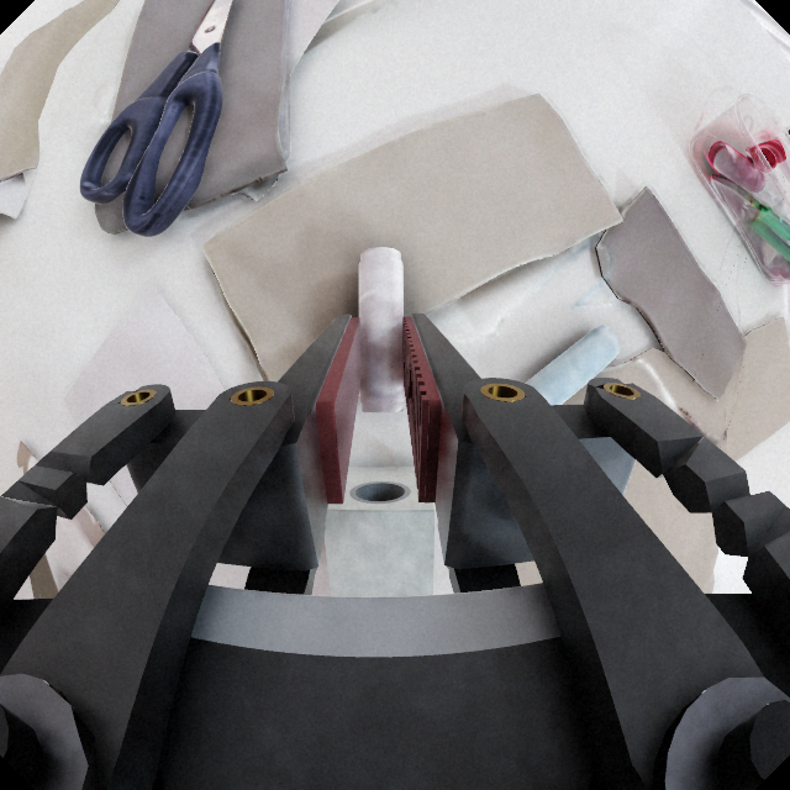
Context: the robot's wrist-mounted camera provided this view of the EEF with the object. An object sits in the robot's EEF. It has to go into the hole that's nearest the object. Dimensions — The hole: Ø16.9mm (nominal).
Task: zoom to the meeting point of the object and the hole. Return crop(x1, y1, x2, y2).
crop(220, 230, 610, 620)
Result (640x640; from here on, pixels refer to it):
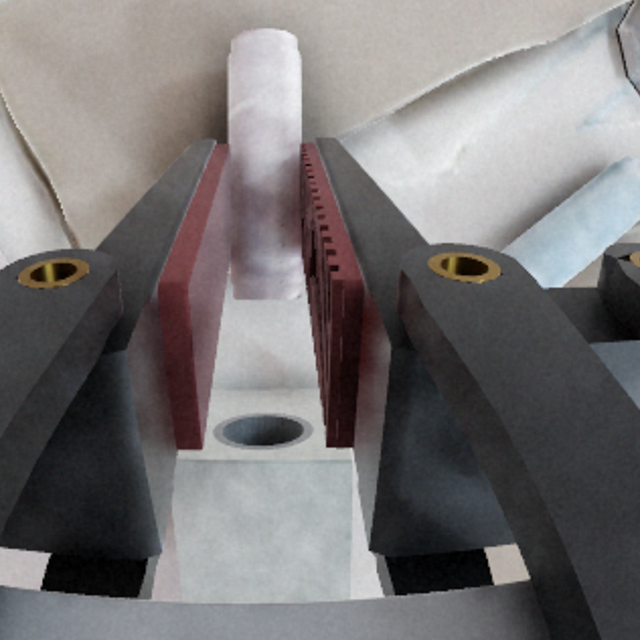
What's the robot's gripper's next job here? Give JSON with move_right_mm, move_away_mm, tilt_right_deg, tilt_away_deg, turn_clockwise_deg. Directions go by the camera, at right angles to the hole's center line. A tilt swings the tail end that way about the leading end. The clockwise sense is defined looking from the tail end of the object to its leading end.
{"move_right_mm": -1.7, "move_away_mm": -5.3, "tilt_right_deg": -1, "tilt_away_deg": -5, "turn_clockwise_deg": 0}
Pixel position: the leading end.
(267, 298)
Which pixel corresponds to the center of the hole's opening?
(263, 430)
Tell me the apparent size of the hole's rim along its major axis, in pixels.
82 px
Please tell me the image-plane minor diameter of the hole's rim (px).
30 px
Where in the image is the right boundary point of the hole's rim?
(304, 428)
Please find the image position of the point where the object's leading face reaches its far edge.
(266, 295)
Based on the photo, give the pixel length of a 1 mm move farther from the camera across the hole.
1.8
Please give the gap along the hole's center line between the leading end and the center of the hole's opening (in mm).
26.7 mm
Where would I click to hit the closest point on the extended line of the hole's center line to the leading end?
(258, 302)
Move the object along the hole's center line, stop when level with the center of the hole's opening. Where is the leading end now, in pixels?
(270, 420)
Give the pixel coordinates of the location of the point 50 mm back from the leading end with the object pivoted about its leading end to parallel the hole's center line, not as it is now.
(261, 55)
